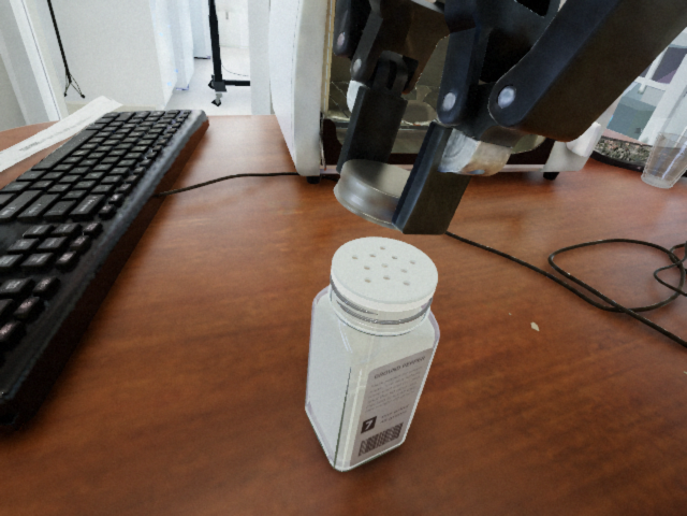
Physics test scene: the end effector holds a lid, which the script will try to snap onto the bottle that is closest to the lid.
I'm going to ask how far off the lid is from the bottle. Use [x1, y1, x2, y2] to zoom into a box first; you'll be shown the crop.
[290, 130, 490, 330]
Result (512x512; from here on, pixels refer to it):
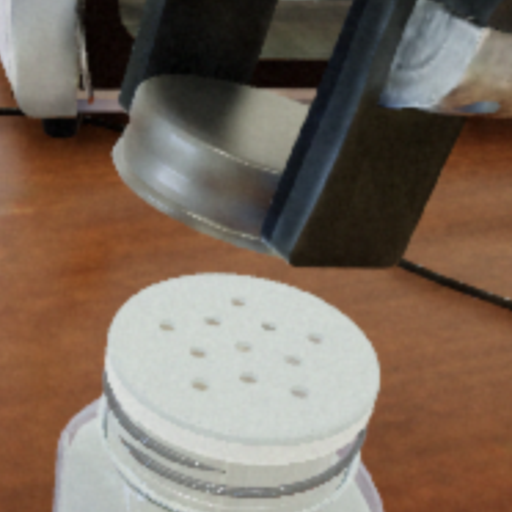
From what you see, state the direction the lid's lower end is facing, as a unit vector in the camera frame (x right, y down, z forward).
[-0.28, 0.84, 0.47]
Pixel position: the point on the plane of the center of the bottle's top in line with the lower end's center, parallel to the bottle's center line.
(235,252)
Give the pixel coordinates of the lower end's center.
(245,195)
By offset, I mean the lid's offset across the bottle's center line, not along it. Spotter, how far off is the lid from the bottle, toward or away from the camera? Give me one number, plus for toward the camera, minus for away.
-26.0 mm
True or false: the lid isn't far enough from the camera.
False
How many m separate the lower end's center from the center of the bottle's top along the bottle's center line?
0.0107 m
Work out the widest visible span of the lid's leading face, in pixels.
281 px
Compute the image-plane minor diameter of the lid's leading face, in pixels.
93 px
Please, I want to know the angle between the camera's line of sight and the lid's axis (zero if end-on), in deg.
71°
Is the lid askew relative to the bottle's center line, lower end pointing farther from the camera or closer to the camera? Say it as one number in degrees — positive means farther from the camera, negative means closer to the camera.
-8
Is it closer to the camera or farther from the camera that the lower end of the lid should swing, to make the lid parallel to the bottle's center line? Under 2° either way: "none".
Farther
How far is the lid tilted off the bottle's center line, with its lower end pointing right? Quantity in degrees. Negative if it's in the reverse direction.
-9
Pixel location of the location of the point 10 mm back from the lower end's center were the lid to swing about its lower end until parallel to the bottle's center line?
(256,137)
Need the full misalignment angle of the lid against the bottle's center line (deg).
12°
